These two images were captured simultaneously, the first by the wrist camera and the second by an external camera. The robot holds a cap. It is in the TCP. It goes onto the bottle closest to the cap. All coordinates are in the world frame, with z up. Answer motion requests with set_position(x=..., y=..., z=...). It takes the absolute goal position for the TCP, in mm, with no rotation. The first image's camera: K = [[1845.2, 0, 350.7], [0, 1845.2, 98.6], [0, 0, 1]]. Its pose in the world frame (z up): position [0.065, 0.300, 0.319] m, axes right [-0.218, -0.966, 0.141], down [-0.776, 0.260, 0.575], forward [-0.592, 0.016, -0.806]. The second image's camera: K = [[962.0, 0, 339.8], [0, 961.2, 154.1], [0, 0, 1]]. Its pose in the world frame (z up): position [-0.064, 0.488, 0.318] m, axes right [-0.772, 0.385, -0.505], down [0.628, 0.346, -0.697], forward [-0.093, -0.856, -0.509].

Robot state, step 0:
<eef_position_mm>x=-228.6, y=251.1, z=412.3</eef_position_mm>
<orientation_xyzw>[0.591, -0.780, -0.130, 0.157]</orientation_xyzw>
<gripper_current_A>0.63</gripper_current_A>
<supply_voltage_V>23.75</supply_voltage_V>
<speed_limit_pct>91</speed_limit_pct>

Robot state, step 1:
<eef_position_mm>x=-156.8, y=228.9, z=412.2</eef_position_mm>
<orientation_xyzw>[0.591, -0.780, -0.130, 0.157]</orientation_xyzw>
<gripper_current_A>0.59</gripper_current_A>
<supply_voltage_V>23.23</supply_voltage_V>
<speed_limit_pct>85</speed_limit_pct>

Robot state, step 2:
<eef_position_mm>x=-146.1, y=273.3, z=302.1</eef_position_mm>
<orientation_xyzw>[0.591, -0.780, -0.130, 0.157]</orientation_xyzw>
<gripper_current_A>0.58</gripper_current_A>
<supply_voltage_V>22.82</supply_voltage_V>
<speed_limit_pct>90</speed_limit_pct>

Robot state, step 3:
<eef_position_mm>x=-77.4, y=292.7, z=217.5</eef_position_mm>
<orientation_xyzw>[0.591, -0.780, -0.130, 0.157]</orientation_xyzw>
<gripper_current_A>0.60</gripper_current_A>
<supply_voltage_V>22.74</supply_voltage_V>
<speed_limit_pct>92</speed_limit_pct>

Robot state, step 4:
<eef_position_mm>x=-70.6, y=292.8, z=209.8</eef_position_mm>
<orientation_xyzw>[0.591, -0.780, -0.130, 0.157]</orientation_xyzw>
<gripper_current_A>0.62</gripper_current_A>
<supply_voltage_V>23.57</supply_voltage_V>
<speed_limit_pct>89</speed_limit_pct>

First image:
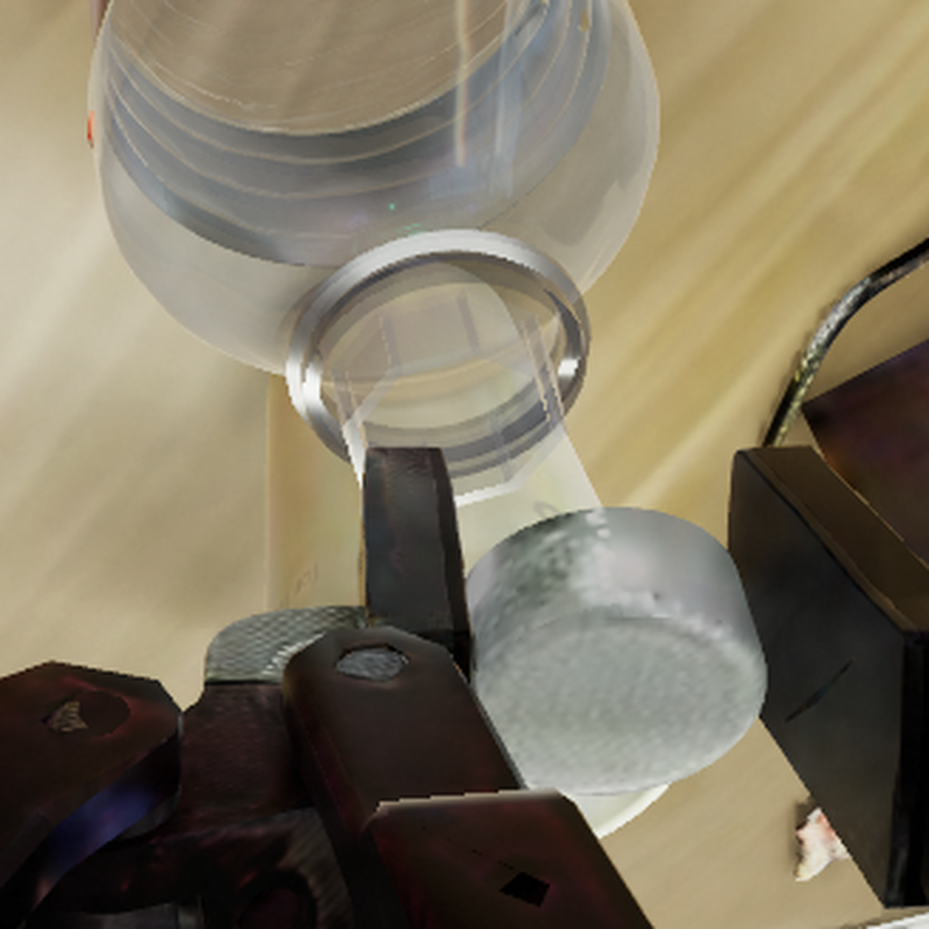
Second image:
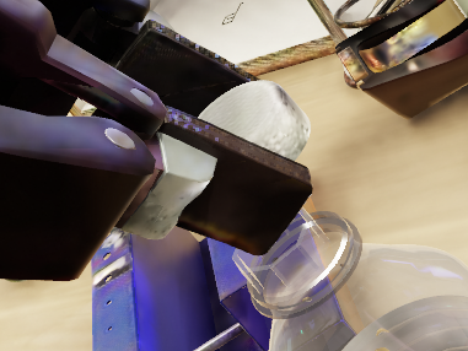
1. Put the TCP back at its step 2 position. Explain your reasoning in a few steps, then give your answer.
Now at x=-70.6, y=292.8, z=209.8
Move by x=-75.5, y=-19.5, z=92.3
x: -70.6 - 75.5 = -146.1
y: 292.8 - 19.5 = 273.3
z: 209.8 + 92.3 = 302.1
Answer: set_position(x=-146.1, y=273.3, z=302.1)
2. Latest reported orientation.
[0.591, -0.780, -0.130, 0.157]
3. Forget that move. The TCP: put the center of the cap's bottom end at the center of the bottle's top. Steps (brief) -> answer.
Now at x=-70.6, y=292.8, z=209.8
Move by x=10.5, y=8.0, z=-14.8
x: -70.6 + 10.5 = -60.1
y: 292.8 + 8.0 = 300.8
z: 209.8 - 14.8 = 195.0
Answer: set_position(x=-60.1, y=300.8, z=195.0)
